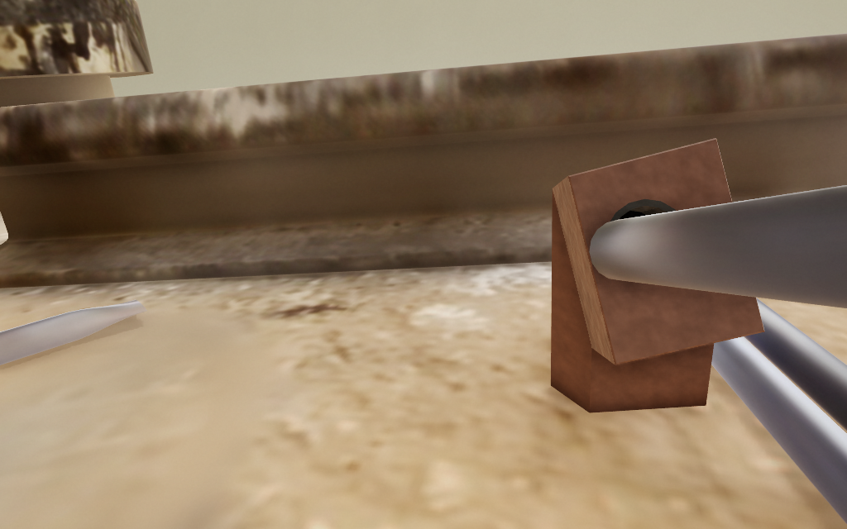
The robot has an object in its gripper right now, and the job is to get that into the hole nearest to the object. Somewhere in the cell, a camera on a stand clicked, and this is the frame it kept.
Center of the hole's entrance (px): [646, 239]
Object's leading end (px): [618, 250]
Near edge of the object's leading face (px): [589, 252]
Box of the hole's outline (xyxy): [611, 205, 681, 273]
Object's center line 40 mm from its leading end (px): [777, 247]
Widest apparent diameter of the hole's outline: 70 px
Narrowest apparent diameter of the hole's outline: 66 px
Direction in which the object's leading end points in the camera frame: [-0.05, -0.02, 1.00]
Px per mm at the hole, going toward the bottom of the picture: 4.9
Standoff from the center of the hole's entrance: 8 mm
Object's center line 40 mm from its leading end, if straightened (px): [727, 245]
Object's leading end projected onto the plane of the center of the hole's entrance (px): [606, 250]
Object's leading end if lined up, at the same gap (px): [662, 238]
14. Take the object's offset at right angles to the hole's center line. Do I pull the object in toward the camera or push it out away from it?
Push it out away from the camera, 8 mm.
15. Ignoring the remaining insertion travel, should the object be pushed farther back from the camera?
Yes.
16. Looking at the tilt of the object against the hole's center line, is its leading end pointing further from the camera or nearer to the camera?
Nearer
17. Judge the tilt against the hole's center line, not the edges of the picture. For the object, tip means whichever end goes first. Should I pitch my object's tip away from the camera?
Yes.
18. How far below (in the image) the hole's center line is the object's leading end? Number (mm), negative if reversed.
2
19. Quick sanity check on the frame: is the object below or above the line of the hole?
Below
